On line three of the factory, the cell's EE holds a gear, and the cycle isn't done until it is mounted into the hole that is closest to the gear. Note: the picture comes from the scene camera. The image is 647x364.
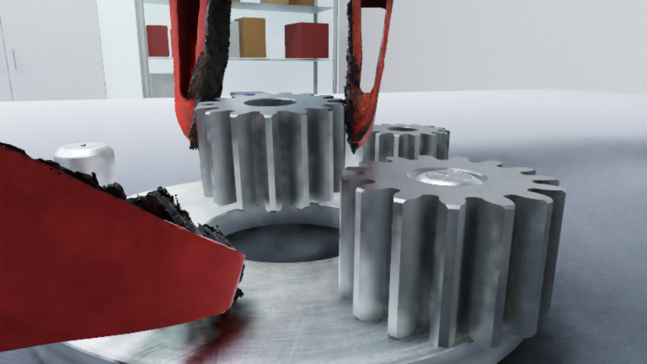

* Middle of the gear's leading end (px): (275, 186)
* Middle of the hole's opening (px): (289, 226)
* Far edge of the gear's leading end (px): (275, 166)
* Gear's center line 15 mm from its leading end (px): (273, 137)
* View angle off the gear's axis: 71.3 degrees
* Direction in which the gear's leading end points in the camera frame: [0.02, 0.95, 0.31]
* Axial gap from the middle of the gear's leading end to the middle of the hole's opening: 11 mm
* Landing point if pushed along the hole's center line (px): (276, 221)
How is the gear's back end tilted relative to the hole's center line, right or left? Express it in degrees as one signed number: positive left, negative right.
+1.5
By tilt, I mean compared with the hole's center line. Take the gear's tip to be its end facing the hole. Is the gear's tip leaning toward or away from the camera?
It's leaning away from the camera.
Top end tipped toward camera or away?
toward
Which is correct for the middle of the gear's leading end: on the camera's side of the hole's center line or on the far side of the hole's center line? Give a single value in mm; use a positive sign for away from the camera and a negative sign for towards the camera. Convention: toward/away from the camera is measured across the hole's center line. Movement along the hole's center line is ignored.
+5
